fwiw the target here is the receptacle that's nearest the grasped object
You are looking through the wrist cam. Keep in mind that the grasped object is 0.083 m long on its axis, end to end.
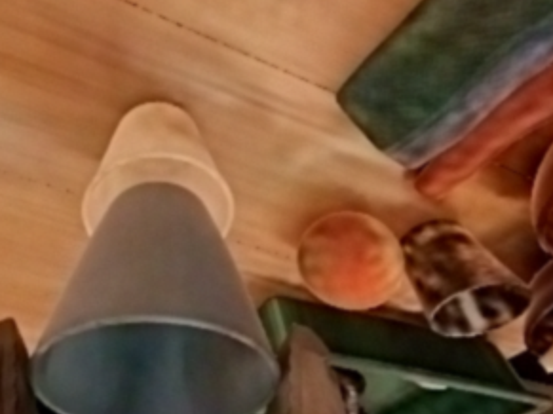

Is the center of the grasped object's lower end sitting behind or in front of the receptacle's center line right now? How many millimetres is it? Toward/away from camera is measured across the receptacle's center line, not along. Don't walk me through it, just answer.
28 mm in front
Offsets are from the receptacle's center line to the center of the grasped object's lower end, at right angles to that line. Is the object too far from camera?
No
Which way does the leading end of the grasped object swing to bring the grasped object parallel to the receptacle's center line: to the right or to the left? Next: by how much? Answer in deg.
1° left
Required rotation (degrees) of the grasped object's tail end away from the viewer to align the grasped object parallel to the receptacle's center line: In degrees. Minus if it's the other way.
0
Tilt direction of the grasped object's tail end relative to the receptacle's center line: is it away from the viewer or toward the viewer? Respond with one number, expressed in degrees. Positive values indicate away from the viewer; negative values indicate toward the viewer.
0
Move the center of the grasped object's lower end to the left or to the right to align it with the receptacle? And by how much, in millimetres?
0 mm
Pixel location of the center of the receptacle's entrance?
[157, 218]
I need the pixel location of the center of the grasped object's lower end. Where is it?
[157, 219]
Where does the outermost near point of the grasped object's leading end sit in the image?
[157, 179]
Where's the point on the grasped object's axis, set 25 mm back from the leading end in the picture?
[156, 258]
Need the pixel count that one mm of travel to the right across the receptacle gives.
1.7
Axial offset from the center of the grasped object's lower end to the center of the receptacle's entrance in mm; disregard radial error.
32 mm
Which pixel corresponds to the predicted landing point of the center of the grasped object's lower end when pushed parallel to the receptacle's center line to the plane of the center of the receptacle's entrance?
[157, 179]
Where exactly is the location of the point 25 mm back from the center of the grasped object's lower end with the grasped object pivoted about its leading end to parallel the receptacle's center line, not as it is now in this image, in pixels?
[157, 258]
